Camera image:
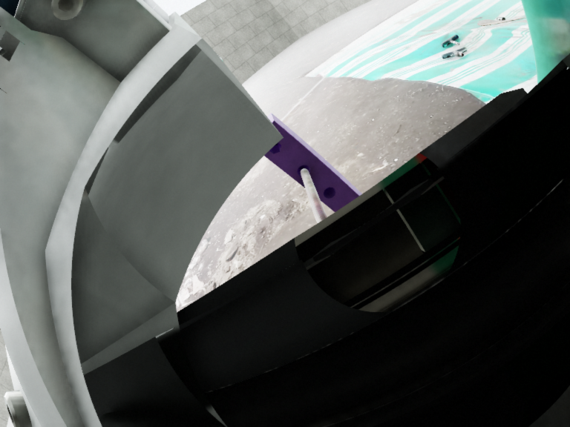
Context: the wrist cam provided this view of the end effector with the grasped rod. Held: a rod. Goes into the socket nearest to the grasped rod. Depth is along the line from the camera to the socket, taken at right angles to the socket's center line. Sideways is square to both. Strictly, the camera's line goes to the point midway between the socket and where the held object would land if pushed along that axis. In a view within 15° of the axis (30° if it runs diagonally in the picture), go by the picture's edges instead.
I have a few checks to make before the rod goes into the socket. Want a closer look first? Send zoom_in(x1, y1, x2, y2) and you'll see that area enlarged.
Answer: zoom_in(260, 120, 360, 220)
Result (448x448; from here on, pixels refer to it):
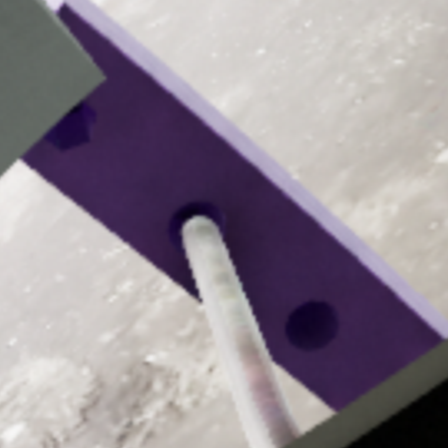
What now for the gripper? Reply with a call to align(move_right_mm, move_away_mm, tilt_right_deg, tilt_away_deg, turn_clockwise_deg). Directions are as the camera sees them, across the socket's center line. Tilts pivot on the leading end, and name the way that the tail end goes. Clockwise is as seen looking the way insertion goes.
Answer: align(-0.1, 0.2, 1, 3, 0)
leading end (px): (197, 229)
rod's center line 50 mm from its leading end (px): (241, 335)
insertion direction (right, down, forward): [-0.12, -0.53, 0.84]
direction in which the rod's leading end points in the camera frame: [-0.09, -0.49, 0.86]
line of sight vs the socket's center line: 26 degrees
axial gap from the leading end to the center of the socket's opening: 1 mm
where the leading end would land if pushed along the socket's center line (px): (197, 228)
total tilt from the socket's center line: 3 degrees
